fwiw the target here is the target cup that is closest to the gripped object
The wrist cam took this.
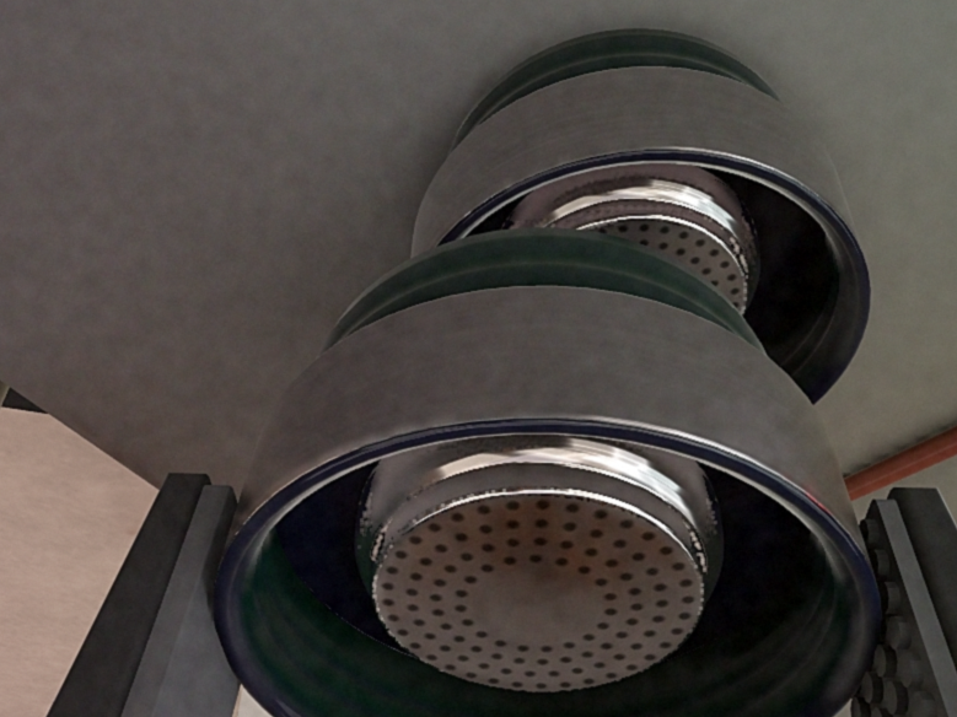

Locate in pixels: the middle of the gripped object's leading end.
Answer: (535, 421)
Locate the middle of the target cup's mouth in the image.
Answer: (628, 344)
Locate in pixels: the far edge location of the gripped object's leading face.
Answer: (550, 562)
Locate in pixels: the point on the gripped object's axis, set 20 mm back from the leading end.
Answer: (535, 535)
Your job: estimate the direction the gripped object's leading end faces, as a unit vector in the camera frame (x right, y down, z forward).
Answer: [0.07, -0.70, 0.71]
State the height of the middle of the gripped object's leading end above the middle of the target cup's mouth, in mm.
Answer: 21
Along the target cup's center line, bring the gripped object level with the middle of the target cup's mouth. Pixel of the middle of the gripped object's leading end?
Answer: (534, 312)
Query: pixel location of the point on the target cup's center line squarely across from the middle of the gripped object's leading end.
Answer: (639, 452)
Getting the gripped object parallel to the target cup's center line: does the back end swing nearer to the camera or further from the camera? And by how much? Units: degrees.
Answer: 8 degrees further
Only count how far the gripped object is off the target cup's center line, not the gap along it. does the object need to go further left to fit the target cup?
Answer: no
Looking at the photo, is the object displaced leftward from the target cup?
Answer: Yes
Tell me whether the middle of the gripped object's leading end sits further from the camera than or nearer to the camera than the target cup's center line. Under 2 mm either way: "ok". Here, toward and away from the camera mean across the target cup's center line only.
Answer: Nearer
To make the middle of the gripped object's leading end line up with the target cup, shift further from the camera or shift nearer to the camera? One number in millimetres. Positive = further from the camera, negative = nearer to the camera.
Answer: 8
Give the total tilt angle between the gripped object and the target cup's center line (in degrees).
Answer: 8
